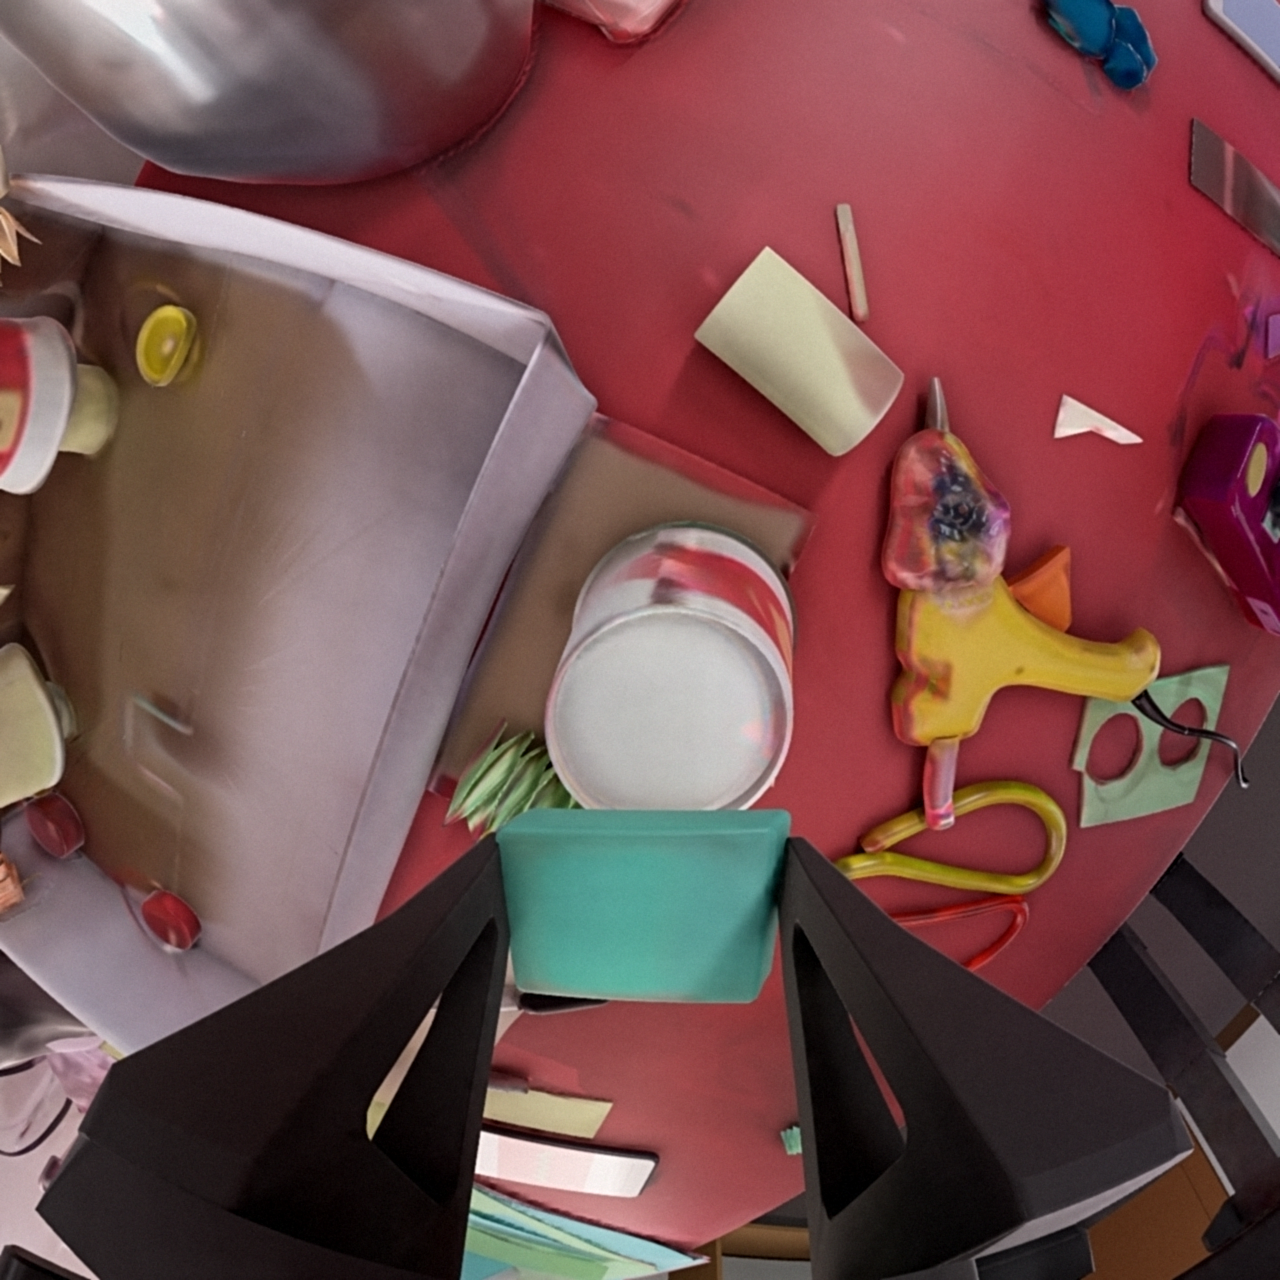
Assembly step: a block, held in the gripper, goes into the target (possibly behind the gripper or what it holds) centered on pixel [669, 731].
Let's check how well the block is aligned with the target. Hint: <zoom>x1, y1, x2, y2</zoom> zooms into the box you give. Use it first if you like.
<zoom>370, 470, 960, 1060</zoom>
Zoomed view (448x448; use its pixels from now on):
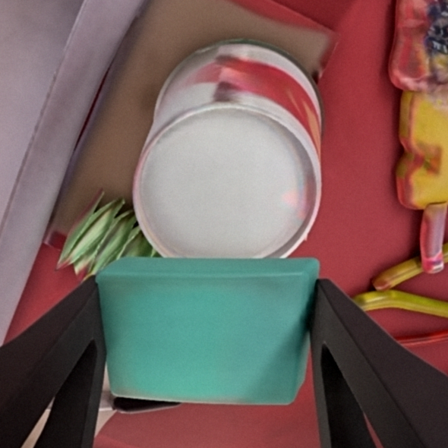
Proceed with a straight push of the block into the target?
Not yet. Move the block 3 mm to the right and 21 mm nearer to the camera. Then push it straight in.
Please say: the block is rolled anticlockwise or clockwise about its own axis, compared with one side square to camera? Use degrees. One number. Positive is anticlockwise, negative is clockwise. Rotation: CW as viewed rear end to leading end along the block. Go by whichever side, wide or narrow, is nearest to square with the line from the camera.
1
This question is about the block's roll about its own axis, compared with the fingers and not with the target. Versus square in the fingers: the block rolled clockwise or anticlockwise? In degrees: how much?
1 degree anticlockwise
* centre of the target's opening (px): (227, 198)
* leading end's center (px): (216, 327)
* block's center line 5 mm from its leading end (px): (216, 340)
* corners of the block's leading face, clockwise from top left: (113, 253), (320, 255), (303, 383), (128, 381)
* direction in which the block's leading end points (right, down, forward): [0.03, -0.25, 0.97]
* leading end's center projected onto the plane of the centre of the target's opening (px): (218, 262)
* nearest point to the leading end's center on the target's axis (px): (228, 255)
